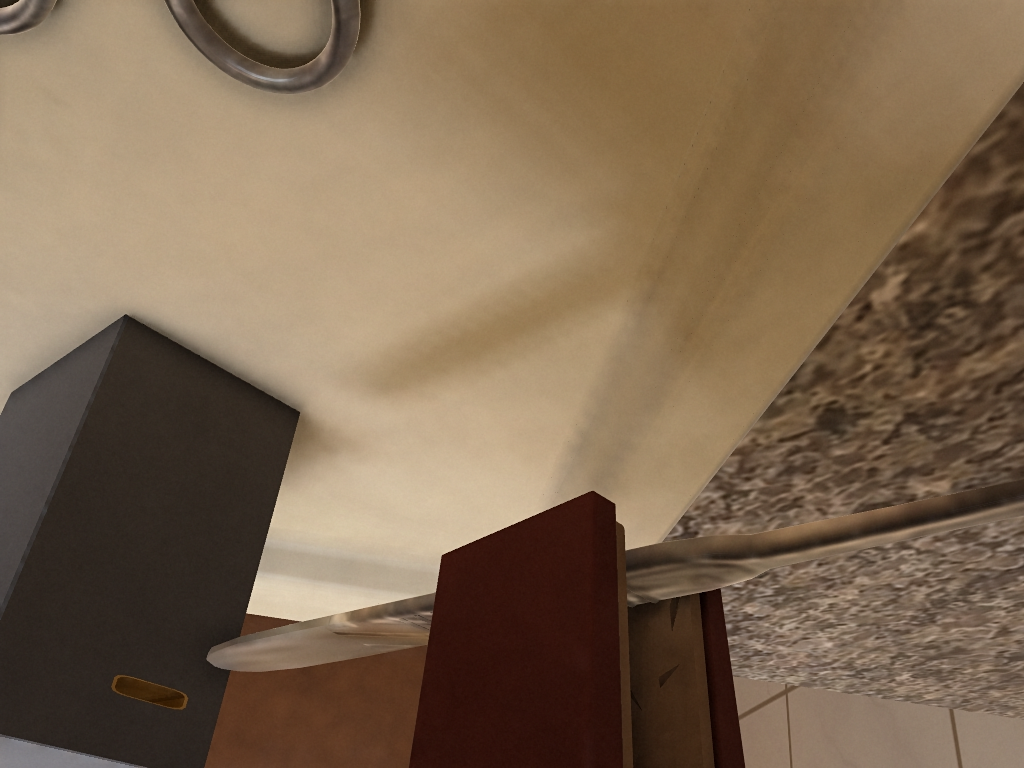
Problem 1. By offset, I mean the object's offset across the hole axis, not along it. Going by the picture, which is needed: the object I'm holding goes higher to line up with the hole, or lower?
lower

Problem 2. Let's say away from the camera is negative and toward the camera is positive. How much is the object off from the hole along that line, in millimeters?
-4 mm

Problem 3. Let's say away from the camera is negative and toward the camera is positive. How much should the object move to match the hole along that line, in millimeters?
+4 mm

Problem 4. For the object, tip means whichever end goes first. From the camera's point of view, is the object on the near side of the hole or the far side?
The far side.

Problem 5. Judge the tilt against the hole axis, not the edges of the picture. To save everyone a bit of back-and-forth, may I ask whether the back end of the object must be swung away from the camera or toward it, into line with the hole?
Away
